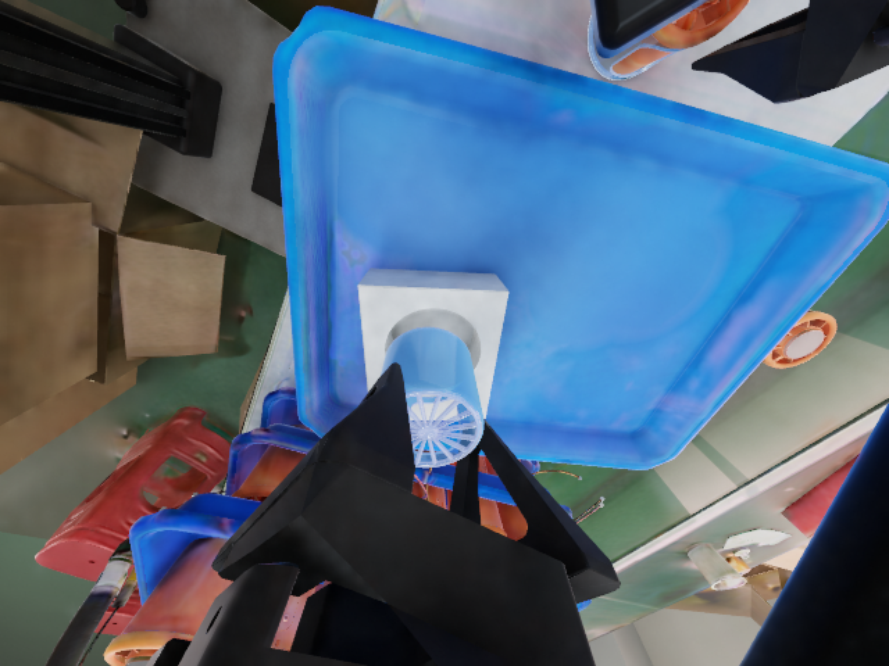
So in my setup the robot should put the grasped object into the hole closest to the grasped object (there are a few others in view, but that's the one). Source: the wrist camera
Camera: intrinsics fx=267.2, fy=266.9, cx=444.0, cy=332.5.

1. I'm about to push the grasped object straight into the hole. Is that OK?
Not yet. Shift the grasped object 3 mm right and 8 mm toward the camera. Then push it straight in.
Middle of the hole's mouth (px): (433, 352)
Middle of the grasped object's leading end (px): (428, 365)
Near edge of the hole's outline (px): (433, 308)
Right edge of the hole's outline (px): (481, 351)
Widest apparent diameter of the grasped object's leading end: 87 px
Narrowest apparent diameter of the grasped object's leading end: 71 px
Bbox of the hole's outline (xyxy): [385, 308, 481, 389]
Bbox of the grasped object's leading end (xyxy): [384, 326, 471, 398]
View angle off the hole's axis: 32.6°
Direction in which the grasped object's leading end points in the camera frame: [-0.04, -0.48, 0.88]
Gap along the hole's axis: 2 mm
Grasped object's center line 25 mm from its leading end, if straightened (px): (428, 390)
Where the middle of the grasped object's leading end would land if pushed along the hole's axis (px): (428, 363)
